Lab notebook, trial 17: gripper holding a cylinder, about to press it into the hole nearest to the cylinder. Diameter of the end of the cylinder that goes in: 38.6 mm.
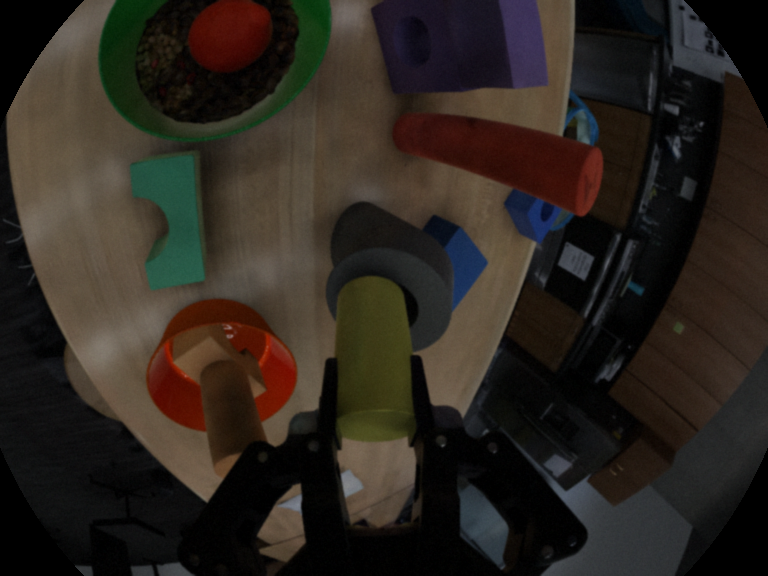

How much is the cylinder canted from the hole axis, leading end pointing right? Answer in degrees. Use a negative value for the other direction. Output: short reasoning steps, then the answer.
Leading end at (371, 301)
50 mm back along its center line: (373, 378)
If it were straight, that would be at (340, 365)
The difference has a component of 36.2 px right
At about 2.22 px/mm, that's 36.2 / 2.22 = 16.3 mm
Its rear end leans asin(16.3 / 50) = 19° that way, so its leading end points left
Answer: -19
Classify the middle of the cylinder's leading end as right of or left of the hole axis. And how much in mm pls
9.6 mm left
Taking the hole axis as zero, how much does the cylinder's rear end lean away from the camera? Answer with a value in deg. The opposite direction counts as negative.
+4
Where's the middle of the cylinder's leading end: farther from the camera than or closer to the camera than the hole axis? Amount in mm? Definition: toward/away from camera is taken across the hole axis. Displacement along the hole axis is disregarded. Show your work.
Leading end at (371, 301), hole at (386, 307)
Gap along the axis ≈ 7.7 mm
Pushed straight in, it lands at (374, 293)
Its miss has a component of 8.3 px closer to the camera
Scale that way ≈ 1.31 px/mm
Offset = 8.3 / 1.31 = 6.3 mm
Answer: 6.3 mm closer
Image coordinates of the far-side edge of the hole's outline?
(376, 329)
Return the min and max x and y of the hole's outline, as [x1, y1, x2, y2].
[355, 279, 418, 332]
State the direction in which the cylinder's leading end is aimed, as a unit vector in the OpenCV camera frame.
[-0.06, -0.68, 0.73]
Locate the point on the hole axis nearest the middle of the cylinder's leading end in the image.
(383, 315)
